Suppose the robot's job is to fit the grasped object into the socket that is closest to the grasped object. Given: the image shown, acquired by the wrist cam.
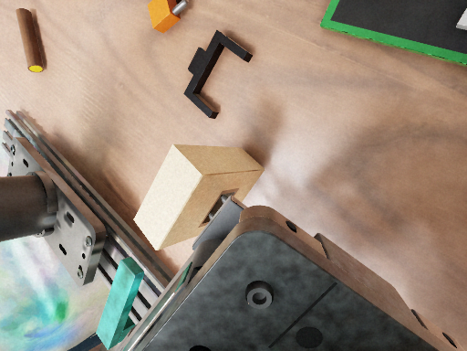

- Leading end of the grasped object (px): [216, 205]
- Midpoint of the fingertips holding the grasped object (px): [250, 241]
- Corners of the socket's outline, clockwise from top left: [221, 194], [235, 191], [216, 219], [201, 224]
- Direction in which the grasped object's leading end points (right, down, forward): [-0.65, -0.63, 0.43]
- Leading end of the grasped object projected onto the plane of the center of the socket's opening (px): [215, 203]
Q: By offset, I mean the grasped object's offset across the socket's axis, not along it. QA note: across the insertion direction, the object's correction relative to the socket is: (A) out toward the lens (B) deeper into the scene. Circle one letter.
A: B
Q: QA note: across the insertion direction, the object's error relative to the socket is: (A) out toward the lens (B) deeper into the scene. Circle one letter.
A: A
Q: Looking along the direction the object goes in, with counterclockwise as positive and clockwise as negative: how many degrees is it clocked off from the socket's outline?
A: -6.4°
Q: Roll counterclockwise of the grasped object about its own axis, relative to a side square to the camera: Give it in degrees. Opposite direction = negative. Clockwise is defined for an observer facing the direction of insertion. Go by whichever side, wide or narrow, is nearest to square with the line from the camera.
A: 26.4
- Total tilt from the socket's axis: 2.1°
